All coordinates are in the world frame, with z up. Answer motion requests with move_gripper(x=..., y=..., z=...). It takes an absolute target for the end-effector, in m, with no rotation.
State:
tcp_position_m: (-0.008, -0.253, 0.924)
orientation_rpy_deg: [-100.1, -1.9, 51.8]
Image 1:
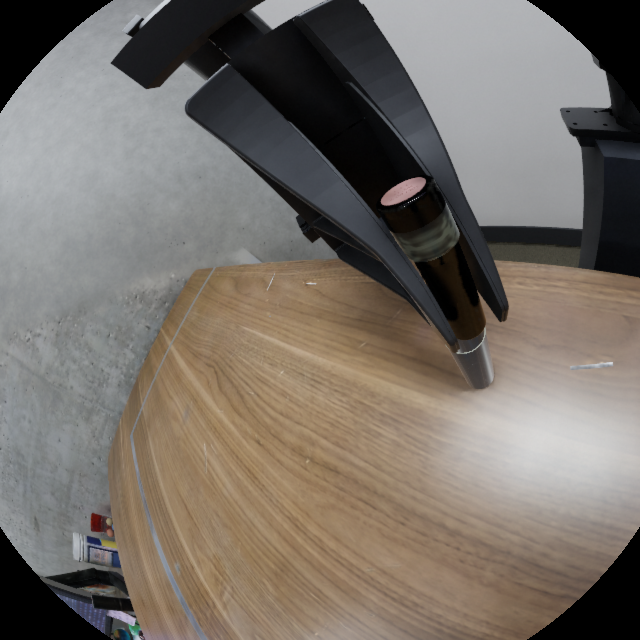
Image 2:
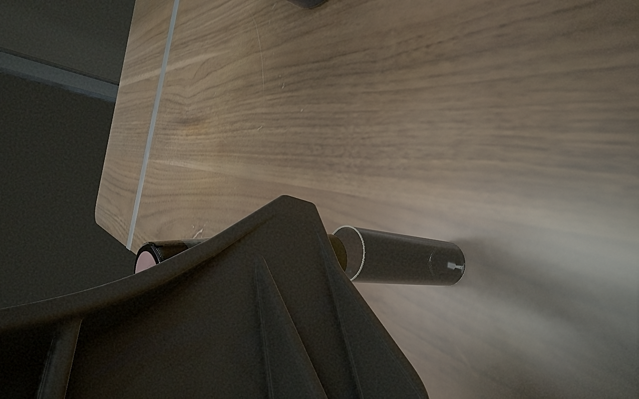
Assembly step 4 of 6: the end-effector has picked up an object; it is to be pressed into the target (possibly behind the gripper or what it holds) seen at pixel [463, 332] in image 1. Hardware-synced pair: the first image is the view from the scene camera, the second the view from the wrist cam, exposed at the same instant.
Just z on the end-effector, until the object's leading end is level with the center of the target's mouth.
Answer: move_gripper(x=-0.008, y=-0.253, z=0.920)
